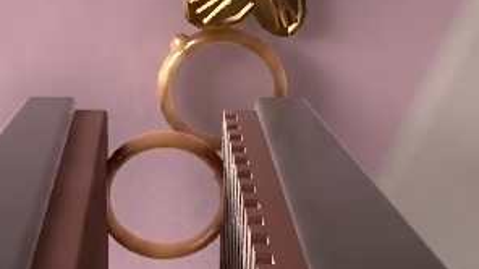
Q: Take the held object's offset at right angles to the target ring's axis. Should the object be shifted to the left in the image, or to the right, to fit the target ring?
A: It should be shifted to the right.
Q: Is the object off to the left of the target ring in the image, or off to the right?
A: It's off to the left.
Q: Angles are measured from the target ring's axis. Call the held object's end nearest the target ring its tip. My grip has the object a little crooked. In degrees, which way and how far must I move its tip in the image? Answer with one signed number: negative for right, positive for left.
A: -3°
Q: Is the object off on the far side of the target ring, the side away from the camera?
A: Yes
